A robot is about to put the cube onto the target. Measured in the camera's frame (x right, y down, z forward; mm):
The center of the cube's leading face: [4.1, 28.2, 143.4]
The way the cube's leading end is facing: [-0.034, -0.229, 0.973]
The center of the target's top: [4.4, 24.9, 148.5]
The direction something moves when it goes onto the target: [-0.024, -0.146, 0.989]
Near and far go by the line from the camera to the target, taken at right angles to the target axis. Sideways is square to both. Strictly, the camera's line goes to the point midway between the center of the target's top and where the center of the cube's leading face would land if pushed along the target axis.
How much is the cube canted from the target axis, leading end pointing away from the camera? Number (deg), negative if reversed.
-5

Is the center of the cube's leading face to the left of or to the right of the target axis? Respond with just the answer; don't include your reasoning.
left

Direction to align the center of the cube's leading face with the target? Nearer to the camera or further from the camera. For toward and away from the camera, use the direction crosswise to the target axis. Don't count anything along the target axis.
nearer
